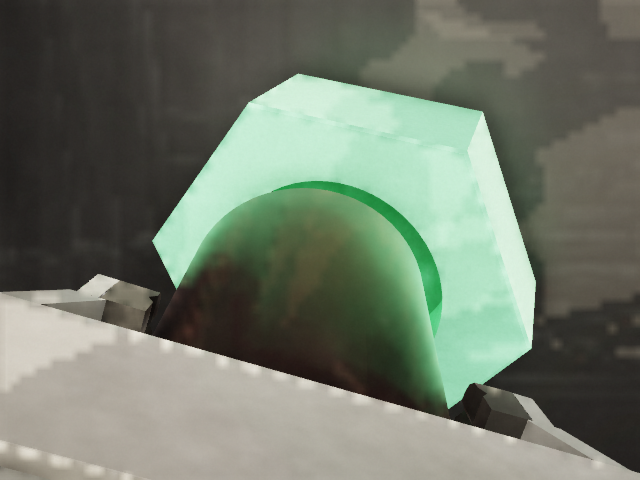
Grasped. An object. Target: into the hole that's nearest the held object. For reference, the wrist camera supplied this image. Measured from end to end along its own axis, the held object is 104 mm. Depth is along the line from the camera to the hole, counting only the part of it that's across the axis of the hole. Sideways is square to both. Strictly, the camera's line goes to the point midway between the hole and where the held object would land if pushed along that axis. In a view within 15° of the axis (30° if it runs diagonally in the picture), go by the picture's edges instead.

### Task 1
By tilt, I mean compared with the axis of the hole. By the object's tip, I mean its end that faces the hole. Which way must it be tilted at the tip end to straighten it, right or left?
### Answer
right
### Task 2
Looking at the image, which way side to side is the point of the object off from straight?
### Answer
Left
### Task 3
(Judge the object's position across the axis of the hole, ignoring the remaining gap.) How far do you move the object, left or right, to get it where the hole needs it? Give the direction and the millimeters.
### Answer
5.0 mm right
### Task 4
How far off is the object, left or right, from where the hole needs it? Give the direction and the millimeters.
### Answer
5.0 mm left
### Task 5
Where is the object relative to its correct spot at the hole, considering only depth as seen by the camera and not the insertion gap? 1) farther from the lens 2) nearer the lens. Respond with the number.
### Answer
2
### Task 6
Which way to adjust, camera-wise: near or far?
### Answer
Far.
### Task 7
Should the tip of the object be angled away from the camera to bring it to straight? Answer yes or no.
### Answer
no
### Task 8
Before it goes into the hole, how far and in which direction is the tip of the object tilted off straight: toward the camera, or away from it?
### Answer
9° away from the camera
